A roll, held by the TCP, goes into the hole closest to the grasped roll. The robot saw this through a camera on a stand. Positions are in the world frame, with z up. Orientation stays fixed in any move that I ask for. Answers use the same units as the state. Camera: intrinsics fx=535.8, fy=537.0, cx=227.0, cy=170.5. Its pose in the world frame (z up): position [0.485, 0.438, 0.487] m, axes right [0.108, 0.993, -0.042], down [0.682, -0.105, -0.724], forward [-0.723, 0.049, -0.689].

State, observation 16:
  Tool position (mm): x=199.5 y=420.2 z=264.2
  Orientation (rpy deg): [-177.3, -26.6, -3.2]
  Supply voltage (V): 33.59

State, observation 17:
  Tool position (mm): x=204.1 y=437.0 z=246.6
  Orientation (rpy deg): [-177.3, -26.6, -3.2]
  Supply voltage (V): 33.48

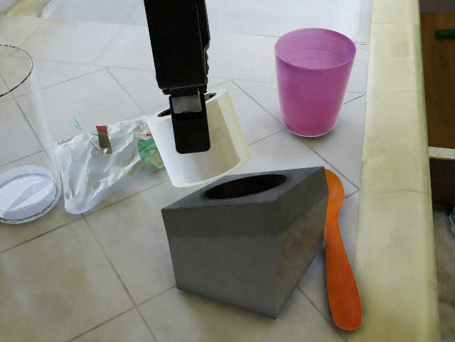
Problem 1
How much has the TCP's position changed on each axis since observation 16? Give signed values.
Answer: x=4.6 y=16.8 z=-17.6
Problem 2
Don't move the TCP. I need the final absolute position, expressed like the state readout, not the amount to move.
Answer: x=204.1 y=437.0 z=246.6
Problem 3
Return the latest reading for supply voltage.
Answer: 33.48 V
